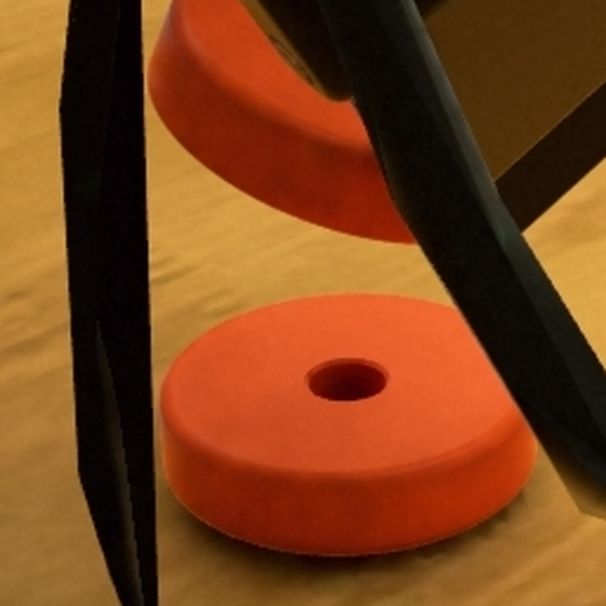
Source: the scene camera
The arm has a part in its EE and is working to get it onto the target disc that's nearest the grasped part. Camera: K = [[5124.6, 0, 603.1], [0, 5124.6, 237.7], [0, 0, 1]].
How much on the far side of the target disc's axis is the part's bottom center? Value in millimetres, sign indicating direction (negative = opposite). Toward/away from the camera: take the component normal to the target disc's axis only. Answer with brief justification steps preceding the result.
Bottom at (330, 140), target disc at (347, 379)
Gap along the axis ≈ 30.5 mm
Pushed straight on, it lands at (341, 415)
Its miss has a component of 36.3 px to the near side
Scale that way ≈ 5.09 px/mm
Offset = 36.3 / 5.09 = 7.1 mm
So: -7.1
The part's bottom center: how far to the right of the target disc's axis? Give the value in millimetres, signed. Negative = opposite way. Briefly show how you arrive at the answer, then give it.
Bottom at (330, 140), target disc at (347, 379)
Gap along the axis ≈ 30.5 mm
Pushed straight on, it lands at (341, 415)
Its miss has a component of 6.7 px left
Scale that way ≈ 10.1 px/mm
Offset = 6.7 / 10.1 = 0.7 mm
So: -0.7
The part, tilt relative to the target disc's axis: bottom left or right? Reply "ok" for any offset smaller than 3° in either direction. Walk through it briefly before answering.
Bottom at (330, 140)
10 mm back along its center line: (364, 52)
If it were straight, that would be at (326, 47)
The difference has a component of 37.8 px right
At about 10.57 px/mm, that's 37.8 / 10.57 = 3.6 mm
Its rear end leans asin(3.6 / 10) = 21° that way, so its bottom points left
So: left
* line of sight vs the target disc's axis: 60°
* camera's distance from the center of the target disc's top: 51.2 cm
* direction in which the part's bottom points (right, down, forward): [-0.35, 0.83, 0.44]
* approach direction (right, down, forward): [0.01, 0.88, 0.48]
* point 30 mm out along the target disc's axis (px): (335, 111)
